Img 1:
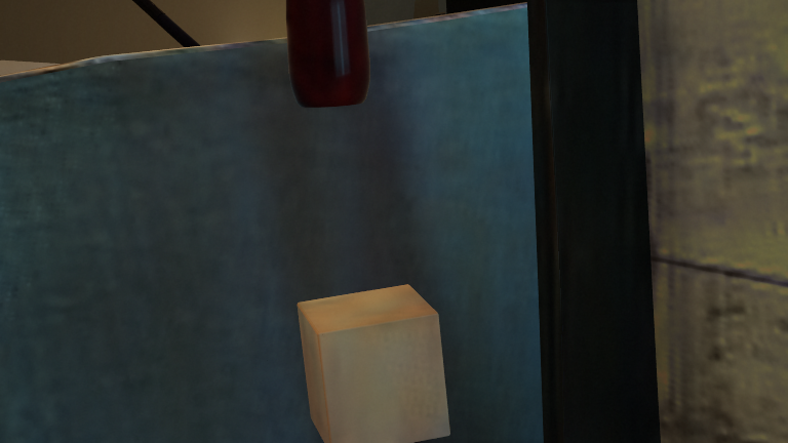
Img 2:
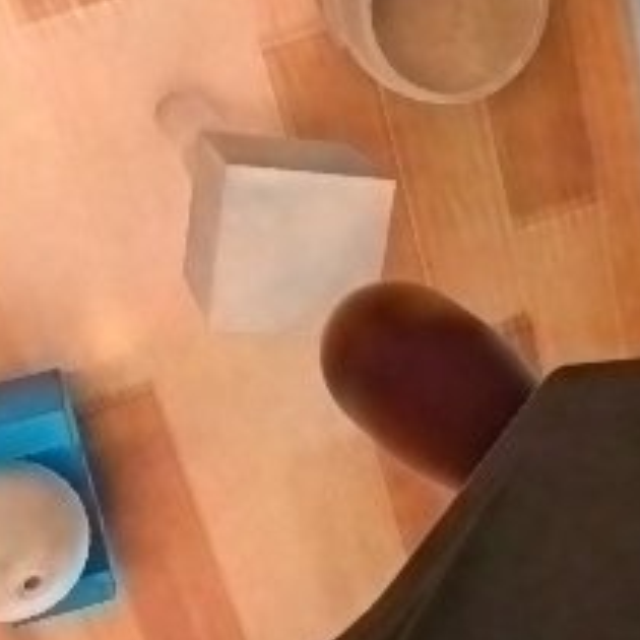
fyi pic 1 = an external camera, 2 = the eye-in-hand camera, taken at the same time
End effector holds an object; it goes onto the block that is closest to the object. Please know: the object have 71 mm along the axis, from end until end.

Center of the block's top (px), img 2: (302, 255)
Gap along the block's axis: 48.3 mm
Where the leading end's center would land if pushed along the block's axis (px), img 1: (354, 305)
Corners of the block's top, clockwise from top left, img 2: (226, 162), (398, 179), (372, 339), (206, 330)
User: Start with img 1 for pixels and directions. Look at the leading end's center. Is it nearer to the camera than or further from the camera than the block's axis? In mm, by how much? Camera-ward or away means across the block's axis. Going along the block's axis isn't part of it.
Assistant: Further, 2.5 mm
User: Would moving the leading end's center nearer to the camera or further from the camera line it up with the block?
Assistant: Nearer
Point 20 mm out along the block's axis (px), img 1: (356, 224)
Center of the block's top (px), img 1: (365, 307)
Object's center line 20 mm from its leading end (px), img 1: (326, 16)
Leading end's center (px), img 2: (377, 340)
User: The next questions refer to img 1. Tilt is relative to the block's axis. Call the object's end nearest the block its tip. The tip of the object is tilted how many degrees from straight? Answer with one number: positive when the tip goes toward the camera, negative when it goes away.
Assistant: +4.4°
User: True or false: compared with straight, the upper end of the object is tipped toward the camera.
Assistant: False
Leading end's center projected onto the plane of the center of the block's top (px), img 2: (292, 237)
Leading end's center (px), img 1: (331, 104)
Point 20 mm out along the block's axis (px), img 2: (333, 293)
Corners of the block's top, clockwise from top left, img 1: (295, 301), (409, 283), (439, 312), (317, 333)
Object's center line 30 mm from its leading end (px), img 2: (478, 423)
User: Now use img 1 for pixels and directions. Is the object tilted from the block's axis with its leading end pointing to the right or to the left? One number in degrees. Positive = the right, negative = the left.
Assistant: -2.5
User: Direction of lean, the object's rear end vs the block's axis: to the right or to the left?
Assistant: Right
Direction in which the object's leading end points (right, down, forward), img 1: [0.06, 0.99, 0.16]
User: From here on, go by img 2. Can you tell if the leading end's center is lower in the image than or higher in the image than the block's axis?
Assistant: Higher
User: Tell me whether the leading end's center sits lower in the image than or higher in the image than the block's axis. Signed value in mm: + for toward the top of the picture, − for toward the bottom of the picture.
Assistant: 3.2
